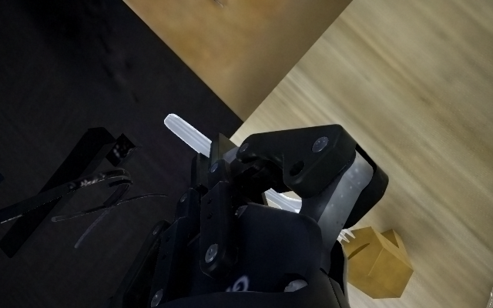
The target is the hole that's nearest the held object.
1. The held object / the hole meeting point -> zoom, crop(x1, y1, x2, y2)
crop(280, 160, 400, 280)
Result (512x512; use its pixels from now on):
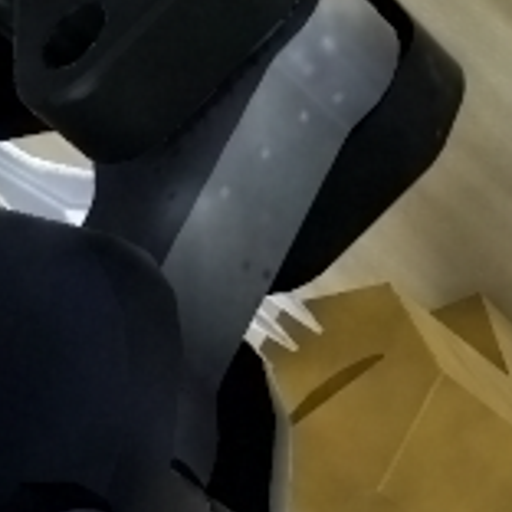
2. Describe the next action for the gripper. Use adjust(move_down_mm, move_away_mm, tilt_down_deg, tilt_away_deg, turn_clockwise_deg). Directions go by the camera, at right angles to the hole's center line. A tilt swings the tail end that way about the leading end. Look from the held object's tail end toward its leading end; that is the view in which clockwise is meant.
adjust(-0.2, -7.9, -1, 4, 0)
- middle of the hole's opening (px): [327, 389]
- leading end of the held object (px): [284, 360]
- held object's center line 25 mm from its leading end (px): [196, 298]
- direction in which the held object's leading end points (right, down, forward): [0.72, 0.53, 0.45]
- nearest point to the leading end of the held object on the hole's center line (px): [313, 380]
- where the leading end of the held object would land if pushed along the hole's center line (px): [297, 369]
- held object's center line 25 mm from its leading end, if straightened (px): [191, 292]
